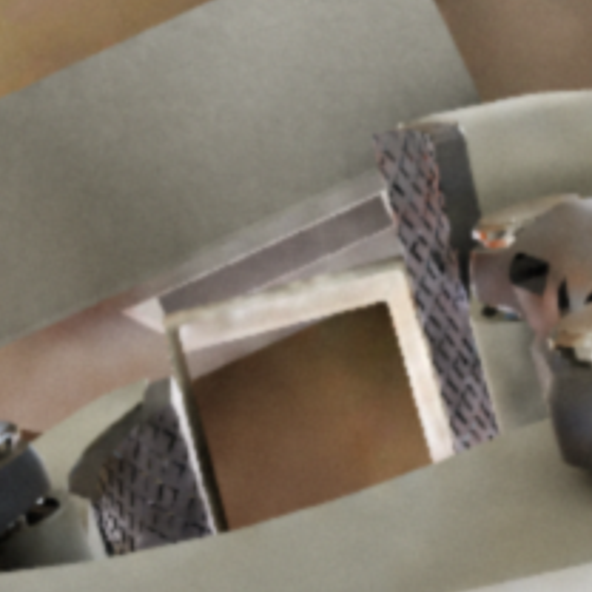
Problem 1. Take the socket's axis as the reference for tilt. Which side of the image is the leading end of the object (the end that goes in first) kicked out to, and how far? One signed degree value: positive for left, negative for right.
-8°
